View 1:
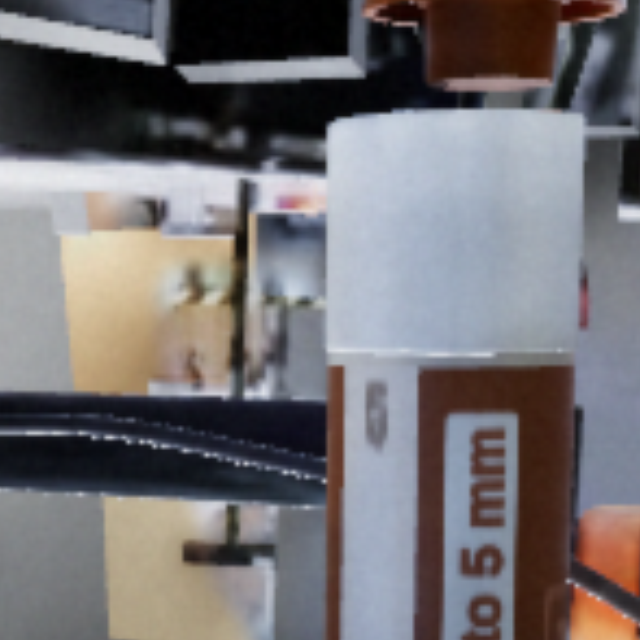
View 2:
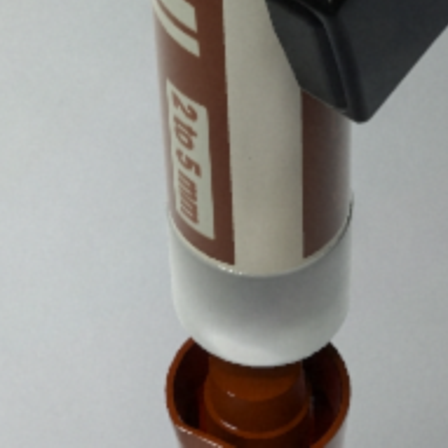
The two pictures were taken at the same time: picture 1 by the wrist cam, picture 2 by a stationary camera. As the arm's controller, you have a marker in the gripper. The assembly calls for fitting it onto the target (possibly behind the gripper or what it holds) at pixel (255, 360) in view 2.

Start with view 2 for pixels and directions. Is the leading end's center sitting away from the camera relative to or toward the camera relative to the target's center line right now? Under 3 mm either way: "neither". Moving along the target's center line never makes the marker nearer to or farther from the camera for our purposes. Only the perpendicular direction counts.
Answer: Away

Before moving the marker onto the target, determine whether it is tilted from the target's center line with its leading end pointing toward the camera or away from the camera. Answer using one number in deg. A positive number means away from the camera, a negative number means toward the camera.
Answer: 0.9

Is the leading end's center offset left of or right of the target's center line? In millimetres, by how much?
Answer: 1.0 mm right

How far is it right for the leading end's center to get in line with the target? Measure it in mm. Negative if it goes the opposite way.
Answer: -1.0
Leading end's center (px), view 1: [454, 119]
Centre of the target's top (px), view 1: [489, 84]
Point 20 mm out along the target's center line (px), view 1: [478, 356]
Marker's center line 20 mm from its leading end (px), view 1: [449, 399]
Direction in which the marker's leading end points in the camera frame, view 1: [-0.01, -0.99, -0.12]
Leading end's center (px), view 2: [262, 291]
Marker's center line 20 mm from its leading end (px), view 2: [257, 176]
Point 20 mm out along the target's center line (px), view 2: [248, 245]
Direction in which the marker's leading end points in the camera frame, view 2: [0.13, 0.62, 0.77]
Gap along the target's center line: 3.0 mm
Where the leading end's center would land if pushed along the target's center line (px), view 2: [262, 308]
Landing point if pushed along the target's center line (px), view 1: [456, 76]
